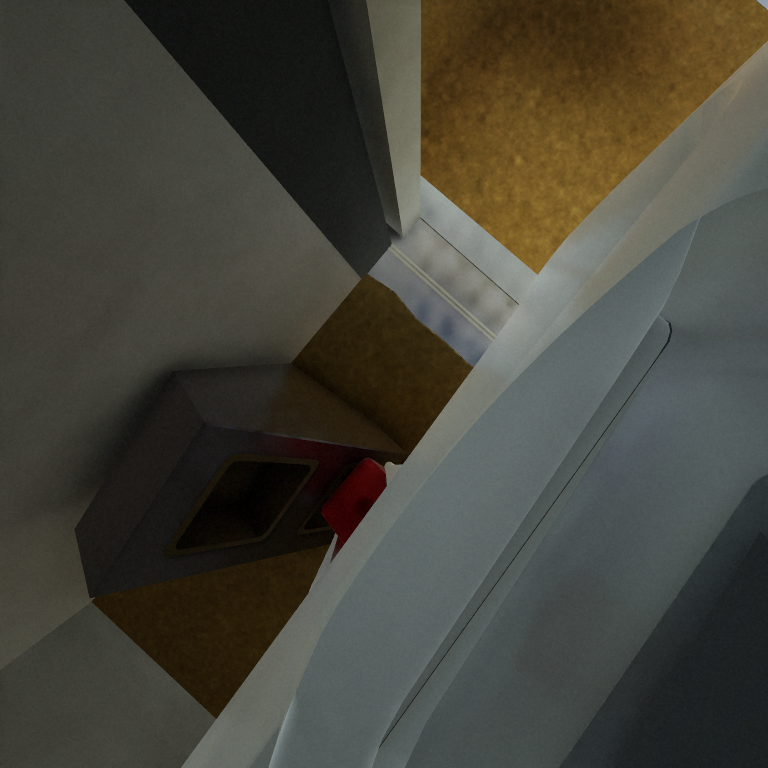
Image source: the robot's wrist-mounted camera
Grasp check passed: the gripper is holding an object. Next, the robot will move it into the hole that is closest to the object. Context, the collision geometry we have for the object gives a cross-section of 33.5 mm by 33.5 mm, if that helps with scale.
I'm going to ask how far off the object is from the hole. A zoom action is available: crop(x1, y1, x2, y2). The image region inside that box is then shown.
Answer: crop(280, 410, 460, 590)
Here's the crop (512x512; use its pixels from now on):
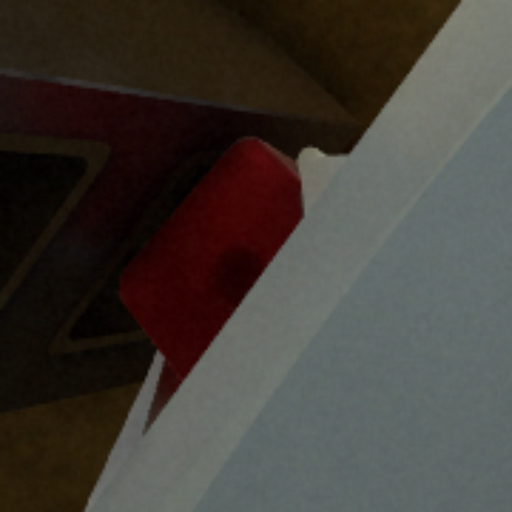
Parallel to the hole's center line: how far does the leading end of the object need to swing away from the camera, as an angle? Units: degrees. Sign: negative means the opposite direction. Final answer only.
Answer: -4
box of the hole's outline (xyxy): [61, 163, 307, 342]
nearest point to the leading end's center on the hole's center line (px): (209,269)
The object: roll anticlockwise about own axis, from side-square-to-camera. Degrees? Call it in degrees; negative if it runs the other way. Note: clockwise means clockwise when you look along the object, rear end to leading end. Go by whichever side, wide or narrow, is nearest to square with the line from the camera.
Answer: 12
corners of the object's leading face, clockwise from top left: (240,126), (317,174), (202,309), (105,282)
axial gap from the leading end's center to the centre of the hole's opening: 5.0 mm
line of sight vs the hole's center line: 66°
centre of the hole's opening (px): (193,250)
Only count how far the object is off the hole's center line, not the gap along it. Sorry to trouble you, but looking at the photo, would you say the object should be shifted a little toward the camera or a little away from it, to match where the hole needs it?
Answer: away
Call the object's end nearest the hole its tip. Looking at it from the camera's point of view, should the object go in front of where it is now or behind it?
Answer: behind
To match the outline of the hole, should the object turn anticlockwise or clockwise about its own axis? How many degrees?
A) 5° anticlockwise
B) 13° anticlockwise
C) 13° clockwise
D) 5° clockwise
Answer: B
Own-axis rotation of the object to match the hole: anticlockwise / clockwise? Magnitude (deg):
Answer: 13° anticlockwise
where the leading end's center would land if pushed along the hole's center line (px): (203,204)
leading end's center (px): (220,224)
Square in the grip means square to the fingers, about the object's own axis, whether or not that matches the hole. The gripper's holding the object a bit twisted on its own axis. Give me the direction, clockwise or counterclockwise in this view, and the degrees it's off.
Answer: Clockwise, 6°
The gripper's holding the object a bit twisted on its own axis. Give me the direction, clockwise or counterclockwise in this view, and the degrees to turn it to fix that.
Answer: Counterclockwise, 6°
